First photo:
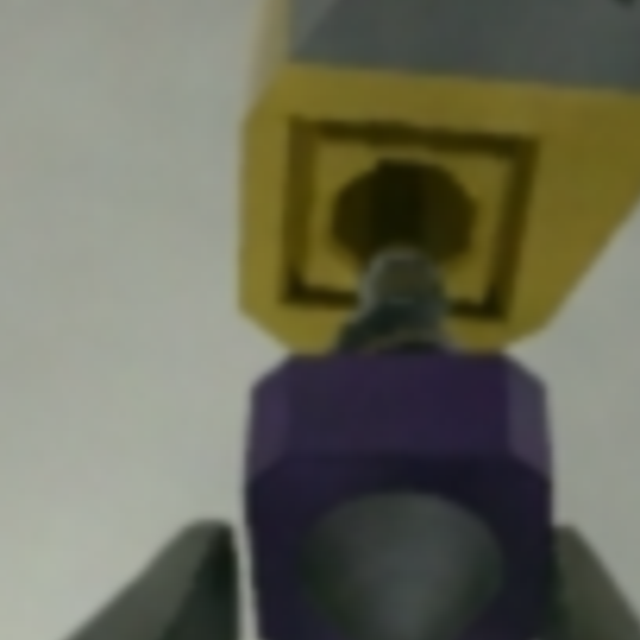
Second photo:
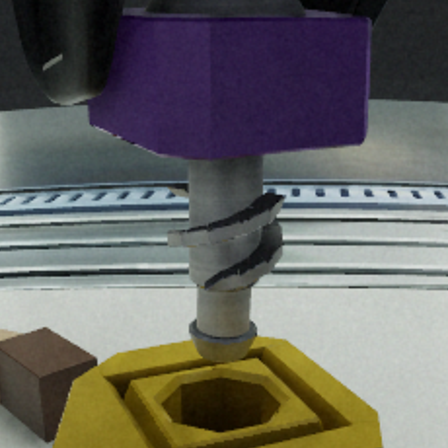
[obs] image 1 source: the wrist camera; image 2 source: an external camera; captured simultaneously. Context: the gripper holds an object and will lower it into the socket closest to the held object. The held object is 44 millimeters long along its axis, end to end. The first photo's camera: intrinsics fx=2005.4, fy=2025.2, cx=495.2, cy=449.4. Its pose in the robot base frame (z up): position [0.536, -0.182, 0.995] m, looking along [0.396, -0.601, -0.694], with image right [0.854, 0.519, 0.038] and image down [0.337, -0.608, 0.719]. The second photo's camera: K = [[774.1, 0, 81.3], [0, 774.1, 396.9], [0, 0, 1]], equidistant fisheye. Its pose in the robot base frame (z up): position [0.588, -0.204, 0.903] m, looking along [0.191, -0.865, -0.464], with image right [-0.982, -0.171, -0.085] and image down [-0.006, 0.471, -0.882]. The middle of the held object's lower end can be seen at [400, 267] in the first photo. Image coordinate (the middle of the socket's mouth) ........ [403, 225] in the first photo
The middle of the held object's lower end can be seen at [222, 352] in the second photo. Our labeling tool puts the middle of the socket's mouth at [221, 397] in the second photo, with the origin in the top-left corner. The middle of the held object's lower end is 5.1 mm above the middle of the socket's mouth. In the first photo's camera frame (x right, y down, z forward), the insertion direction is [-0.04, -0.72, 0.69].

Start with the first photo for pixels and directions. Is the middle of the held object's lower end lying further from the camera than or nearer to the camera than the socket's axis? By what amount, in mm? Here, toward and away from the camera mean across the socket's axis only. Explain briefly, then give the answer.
The first photo: leading end at [400, 267], socket at [403, 225]
The second photo: leading end at [222, 352], socket at [221, 397]
Let g be the gap along the axis, d the offset away from the first photo's camera, and s the offset to the right in the first photo
s ≈ -0.3 mm
In the first photo it looks 3.4 mm out along the axis: 0.64 g + 0.77 d = 3.4
In the second photo it looks 4.6 mm out along the axis: 0.88 g + 0.41 d - 0.23 s = 4.6
Solving: g = 5.0 mm, d = 0.2 mm
Answer: further, 0.2 mm
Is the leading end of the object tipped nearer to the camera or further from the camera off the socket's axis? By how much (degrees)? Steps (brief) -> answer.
If it were straight, the object would be seen about 41° from end-on
It's seen about 37° from end-on
Its rear end leans 41 - 37 = 4° nearer to the camera, so its leading end points further from the camera
Answer: further, 4°
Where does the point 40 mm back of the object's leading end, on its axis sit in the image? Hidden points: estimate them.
[400, 630]
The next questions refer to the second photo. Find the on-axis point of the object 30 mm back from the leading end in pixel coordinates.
[225, 56]
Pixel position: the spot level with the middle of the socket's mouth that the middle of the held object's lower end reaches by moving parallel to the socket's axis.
[222, 395]
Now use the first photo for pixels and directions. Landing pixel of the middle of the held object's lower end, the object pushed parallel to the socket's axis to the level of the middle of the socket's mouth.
[400, 227]
